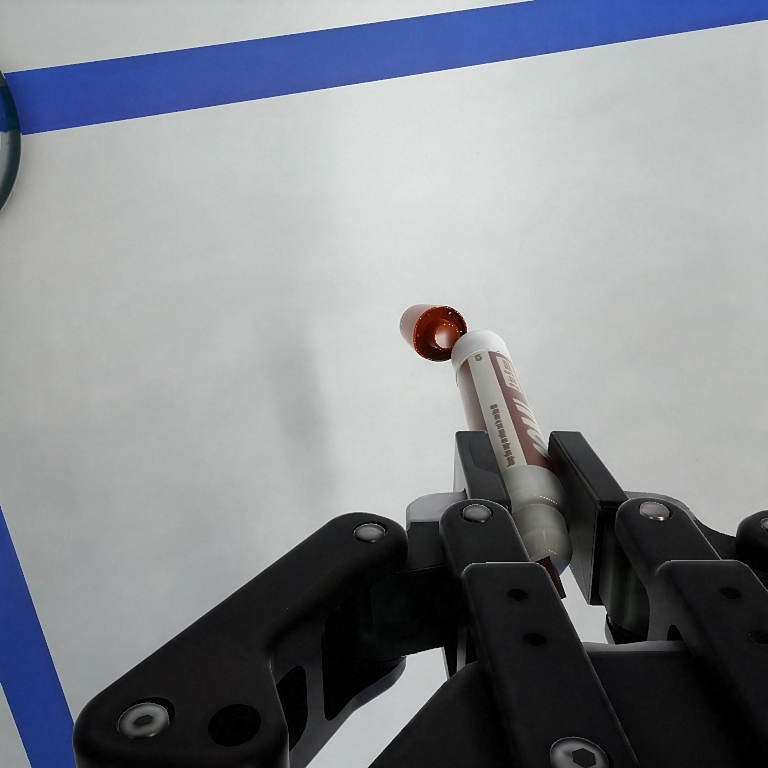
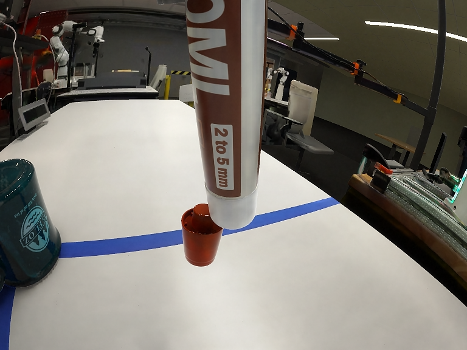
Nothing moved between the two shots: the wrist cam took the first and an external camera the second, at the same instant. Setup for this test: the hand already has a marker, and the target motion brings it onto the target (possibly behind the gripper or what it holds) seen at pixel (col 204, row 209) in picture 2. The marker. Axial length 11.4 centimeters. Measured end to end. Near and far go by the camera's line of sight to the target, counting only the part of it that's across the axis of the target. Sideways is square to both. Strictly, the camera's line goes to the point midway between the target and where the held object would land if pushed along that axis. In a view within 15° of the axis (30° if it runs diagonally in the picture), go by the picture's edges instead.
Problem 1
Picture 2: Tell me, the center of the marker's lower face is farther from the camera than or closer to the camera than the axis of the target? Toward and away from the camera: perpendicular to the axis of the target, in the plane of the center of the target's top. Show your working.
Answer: Picture 2: leading end at [232, 210], target at [204, 209]
Picture 1: leading end at [479, 355], target at [446, 336]
Let g be the gap along the axis, d the offset away from picture 2's camera, and s the offset to the right in picture 2
s ≈ 11.1 mm
In picture 2 it looks 0.7 mm out along the axis: 0.81 g + 0.59 d - 0.05 s = 0.7
In picture 1 it looks 1.6 mm across the axis (down is positive): -1.0 d - 0.09 s = 1.6
Solving: g = 3.4 mm, d = -2.6 mm
So: closer

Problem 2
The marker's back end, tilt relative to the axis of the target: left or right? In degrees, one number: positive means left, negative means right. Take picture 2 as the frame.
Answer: 9

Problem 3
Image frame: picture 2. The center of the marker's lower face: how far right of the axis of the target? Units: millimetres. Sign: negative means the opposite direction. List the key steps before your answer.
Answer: Leading end at [232, 210], target at [204, 209]
Gap along the axis ≈ 3.4 mm
Pushed straight on, it lands at [231, 217]
Its miss has a component of 27.8 px right
Scale that way ≈ 2.52 px/mm
Offset = 27.8 / 2.52 = 11.0 mm
So: 11.0

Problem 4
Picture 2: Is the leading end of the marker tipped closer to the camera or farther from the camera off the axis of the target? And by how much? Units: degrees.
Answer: farther, 17°
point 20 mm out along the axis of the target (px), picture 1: [470, 346]
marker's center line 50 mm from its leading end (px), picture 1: [503, 430]
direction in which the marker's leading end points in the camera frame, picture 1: [-0.01, -0.42, 0.91]
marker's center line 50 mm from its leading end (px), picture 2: [228, 75]
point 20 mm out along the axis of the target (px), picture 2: [209, 163]
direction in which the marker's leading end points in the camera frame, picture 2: [0.02, 0.74, 0.67]
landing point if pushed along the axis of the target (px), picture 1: [474, 353]

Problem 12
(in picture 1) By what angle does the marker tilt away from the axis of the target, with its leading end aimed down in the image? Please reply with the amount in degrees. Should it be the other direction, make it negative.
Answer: -18

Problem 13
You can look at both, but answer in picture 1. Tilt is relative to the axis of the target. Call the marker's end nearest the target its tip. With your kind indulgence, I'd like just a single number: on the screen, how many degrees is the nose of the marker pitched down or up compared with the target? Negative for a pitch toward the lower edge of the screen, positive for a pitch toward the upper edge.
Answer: +18°

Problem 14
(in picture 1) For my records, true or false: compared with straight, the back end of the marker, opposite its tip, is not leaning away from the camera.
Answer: True

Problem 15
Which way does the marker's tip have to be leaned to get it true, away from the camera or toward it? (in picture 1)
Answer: Toward
